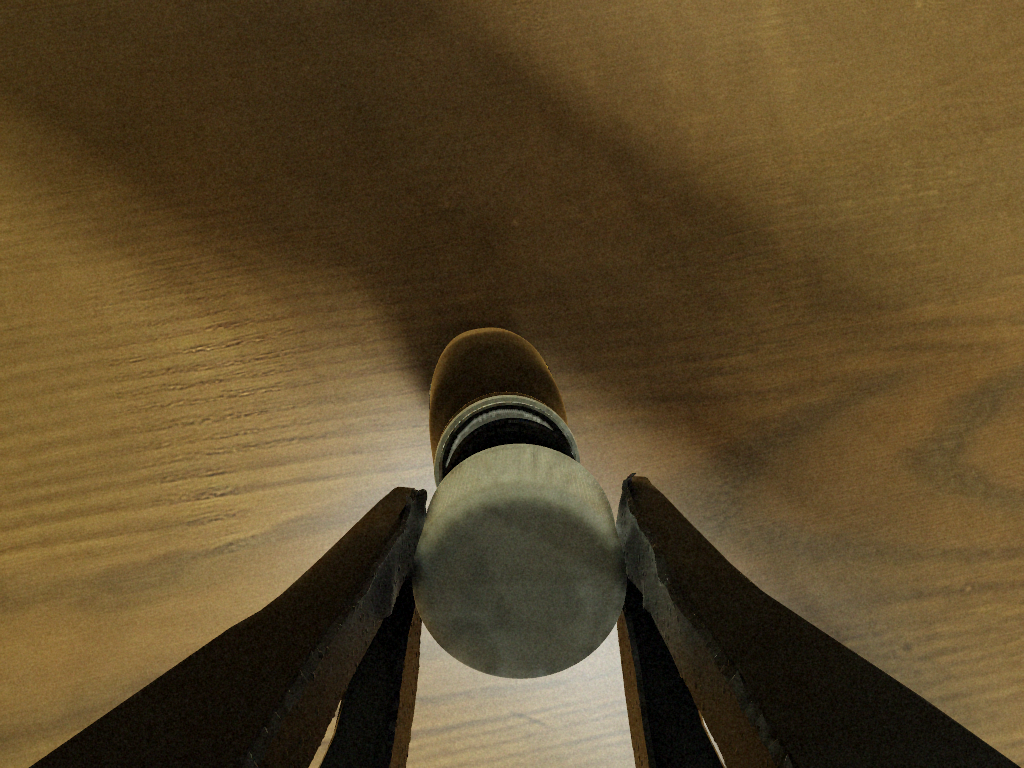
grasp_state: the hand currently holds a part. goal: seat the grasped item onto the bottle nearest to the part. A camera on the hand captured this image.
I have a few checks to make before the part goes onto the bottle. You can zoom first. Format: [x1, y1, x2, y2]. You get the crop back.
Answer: [310, 350, 680, 720]
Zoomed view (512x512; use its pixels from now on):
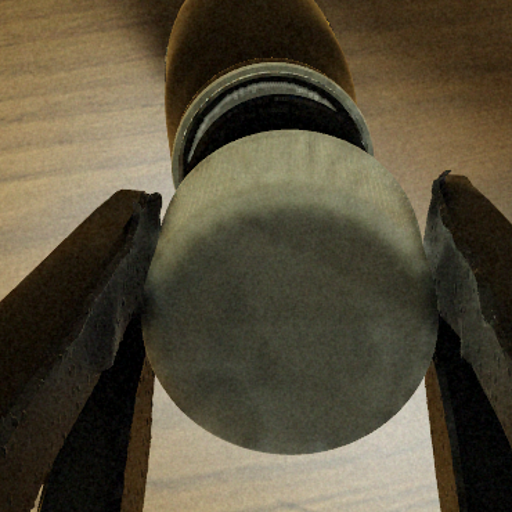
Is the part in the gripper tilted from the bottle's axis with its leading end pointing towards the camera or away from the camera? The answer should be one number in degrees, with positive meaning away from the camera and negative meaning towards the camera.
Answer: -5
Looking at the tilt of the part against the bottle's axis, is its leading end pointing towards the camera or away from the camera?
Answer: Towards
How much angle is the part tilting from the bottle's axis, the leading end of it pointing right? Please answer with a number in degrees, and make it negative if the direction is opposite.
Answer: 6
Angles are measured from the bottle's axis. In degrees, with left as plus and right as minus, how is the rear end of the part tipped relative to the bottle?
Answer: +6°
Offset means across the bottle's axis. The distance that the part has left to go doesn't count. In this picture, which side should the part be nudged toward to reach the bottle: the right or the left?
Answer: It should be nudged toward the right.
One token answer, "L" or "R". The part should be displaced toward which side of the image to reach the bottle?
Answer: R
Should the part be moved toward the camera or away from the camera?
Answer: toward the camera
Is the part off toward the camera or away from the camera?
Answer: away from the camera
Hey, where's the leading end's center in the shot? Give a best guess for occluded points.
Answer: (289, 254)
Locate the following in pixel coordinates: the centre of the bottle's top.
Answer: (280, 187)
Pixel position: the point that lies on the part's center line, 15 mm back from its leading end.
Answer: (289, 324)
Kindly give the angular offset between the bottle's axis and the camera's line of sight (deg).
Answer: 16 degrees
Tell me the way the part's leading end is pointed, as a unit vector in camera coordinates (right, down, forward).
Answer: [0.01, -0.21, 0.98]
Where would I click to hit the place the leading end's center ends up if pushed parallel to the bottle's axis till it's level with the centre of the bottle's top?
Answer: (280, 215)
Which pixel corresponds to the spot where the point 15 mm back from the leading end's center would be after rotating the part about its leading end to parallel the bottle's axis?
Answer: (303, 309)
